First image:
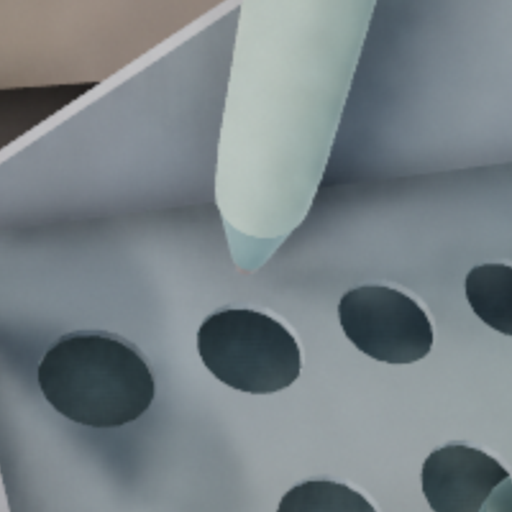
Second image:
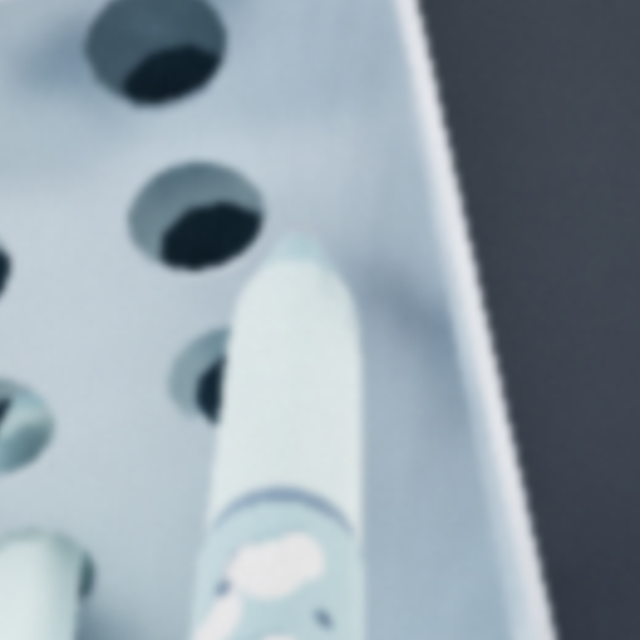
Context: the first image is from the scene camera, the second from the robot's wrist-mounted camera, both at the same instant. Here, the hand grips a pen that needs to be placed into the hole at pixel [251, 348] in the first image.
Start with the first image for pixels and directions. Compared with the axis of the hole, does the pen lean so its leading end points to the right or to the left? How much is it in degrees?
right, 4°
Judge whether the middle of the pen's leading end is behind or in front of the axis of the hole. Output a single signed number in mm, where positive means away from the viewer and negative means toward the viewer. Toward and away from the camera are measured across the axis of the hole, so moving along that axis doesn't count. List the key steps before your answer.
The first image: leading end at x=246, y=266, hole at x=251, y=348
The second image: leading end at x=300, y=240, hole at x=197, y=220
Let g be the gap along the axis, d the offset away from the first image's camera, and s the offset to the right in the first image
s ≈ -3.7 mm
In the first image it looks 8.0 mm out along the axis: 0.62 g + 0.78 d + 0.02 s = 8.0
In the second image it looks 8.2 mm across the axis (right is positive): 0.81 d - 0.58 s = 8.2
Solving: g = 3.6 mm, d = 7.5 mm
=> 7.5
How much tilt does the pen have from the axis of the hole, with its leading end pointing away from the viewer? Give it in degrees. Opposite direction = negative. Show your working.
Leading end at x=246, y=266
30 mm back along its center line: x=285, y=97
If it were straight, that would be at x=324, y=61
The difference has a component of 42.8 px toward the viewer
At about 7.38 px/mm, that's 42.8 / 7.38 = 5.8 mm
Its tail end leans asin(5.8 / 30) = 11° that way, so its leading end points away from the viewer
=> 11
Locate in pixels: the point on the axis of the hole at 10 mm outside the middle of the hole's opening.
x=274, y=291
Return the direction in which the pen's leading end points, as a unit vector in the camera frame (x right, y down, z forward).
[-0.22, 0.41, 0.89]
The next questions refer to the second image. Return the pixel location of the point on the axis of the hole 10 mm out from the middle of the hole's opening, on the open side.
x=207, y=286
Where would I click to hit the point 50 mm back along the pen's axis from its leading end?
x=283, y=553
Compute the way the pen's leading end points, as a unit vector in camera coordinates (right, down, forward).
[0.04, -0.34, 0.94]
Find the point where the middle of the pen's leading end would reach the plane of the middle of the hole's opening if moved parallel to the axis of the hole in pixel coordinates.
x=295, y=218
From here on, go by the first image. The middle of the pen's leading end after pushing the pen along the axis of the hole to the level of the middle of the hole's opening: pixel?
x=238, y=285
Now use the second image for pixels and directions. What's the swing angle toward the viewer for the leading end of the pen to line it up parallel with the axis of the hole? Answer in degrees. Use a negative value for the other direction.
10
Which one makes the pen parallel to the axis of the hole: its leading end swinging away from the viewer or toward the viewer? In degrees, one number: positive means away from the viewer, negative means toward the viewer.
-10
